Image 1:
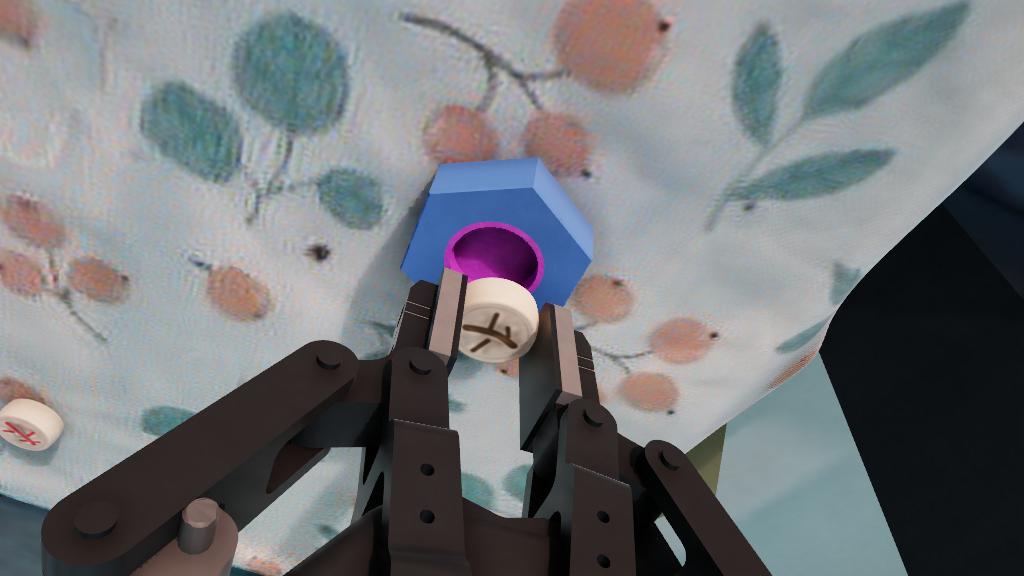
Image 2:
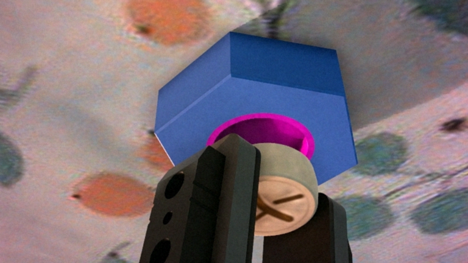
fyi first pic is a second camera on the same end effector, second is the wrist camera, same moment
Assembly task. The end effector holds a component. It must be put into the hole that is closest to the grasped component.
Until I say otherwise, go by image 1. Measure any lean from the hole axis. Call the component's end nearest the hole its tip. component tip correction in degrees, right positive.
3
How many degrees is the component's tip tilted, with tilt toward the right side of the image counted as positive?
-3°
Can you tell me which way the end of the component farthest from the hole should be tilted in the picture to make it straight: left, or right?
Left
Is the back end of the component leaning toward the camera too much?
No
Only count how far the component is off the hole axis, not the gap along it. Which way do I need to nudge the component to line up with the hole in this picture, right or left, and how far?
Left, 3 mm
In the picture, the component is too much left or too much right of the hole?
Too much right
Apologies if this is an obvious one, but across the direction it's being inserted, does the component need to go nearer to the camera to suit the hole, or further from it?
nearer
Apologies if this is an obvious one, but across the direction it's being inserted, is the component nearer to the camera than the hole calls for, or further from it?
further
